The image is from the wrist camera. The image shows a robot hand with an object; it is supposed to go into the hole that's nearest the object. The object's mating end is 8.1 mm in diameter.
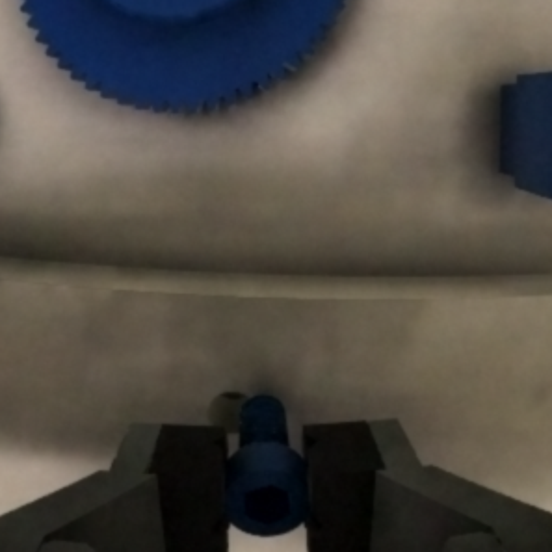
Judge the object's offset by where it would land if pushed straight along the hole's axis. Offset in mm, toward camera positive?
0.7 mm
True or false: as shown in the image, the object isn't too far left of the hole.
True
